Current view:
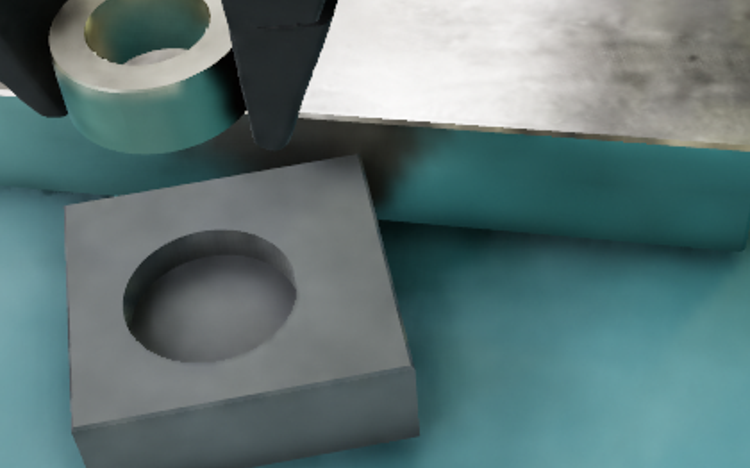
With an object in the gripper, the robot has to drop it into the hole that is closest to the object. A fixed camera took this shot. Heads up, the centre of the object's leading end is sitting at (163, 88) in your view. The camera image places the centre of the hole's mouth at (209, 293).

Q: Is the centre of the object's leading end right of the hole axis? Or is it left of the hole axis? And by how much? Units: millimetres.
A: 0.5 mm right
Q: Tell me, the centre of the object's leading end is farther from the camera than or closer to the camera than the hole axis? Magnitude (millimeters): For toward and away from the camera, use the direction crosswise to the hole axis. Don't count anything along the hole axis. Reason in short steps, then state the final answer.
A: Bottom at (163, 88), hole at (209, 293)
Gap along the axis ≈ 48.0 mm
Pushed straight in, it lands at (220, 323)
Its miss has a component of 31.9 px closer to the camera
Scale that way ≈ 4.75 px/mm
Offset = 31.9 / 4.75 = 6.7 mm
Final answer: 6.7 mm closer
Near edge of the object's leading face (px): (178, 152)
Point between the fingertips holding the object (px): (163, 77)
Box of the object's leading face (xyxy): [67, 26, 258, 155]
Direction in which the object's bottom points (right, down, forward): [0.08, 0.64, 0.76]
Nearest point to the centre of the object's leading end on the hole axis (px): (151, 57)
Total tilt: 1°
